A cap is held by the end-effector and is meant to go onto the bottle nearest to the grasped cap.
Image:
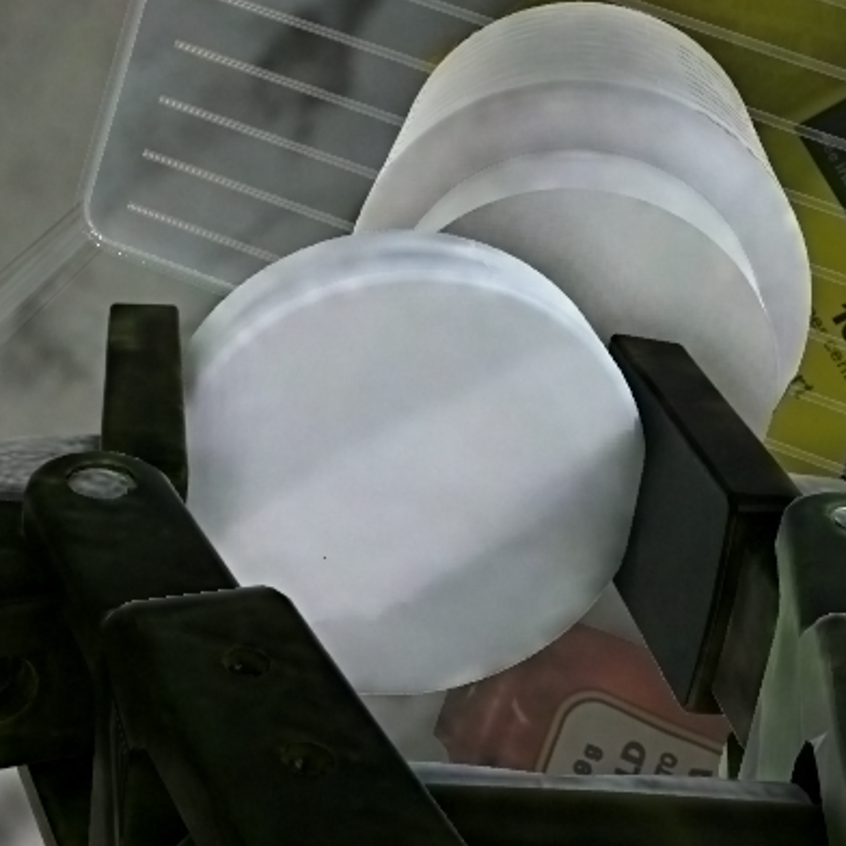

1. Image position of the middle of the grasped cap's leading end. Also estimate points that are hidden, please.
[385, 442]

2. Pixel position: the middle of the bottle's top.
[565, 379]

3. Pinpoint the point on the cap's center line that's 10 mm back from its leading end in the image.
[401, 491]

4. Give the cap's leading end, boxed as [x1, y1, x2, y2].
[156, 228, 616, 635]

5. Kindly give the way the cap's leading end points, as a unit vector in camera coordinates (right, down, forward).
[0.00, -0.39, 0.92]

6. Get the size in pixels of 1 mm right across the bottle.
10.1

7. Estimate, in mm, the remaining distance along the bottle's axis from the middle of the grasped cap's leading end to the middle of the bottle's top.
8.4 mm

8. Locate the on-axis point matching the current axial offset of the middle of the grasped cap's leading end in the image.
[564, 410]

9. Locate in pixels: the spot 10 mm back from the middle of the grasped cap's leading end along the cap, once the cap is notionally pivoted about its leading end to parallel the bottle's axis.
[374, 483]

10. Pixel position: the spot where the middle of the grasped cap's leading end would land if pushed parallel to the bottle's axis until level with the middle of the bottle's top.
[394, 411]

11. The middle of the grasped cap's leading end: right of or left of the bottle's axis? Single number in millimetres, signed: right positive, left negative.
-16.8

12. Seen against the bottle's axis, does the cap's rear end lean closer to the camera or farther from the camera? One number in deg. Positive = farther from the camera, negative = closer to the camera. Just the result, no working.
+3

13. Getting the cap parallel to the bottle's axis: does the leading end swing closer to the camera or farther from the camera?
farther

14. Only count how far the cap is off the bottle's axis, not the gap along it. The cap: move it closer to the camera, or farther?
Closer

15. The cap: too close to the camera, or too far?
Too far
